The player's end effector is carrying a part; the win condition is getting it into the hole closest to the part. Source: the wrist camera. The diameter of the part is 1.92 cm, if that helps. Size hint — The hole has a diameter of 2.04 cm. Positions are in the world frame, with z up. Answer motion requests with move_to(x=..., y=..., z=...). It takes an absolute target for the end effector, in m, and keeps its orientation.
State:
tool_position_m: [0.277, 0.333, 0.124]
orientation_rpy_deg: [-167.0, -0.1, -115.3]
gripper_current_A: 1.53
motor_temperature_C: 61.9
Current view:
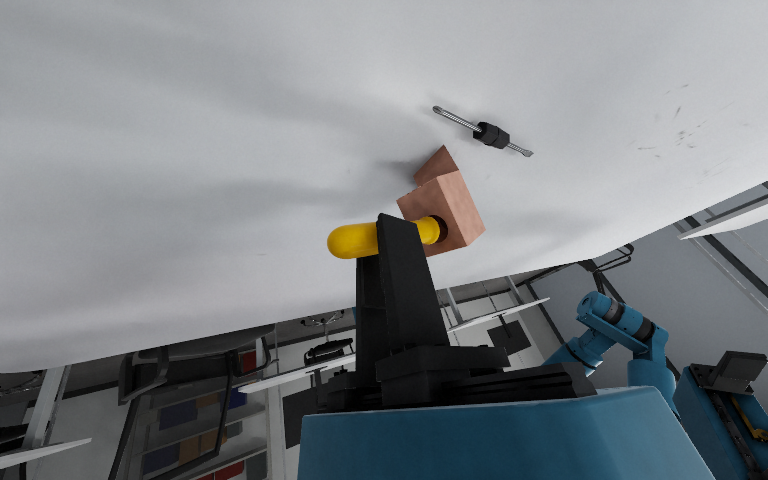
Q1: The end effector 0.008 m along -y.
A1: move_to(x=0.277, y=0.325, z=0.124)
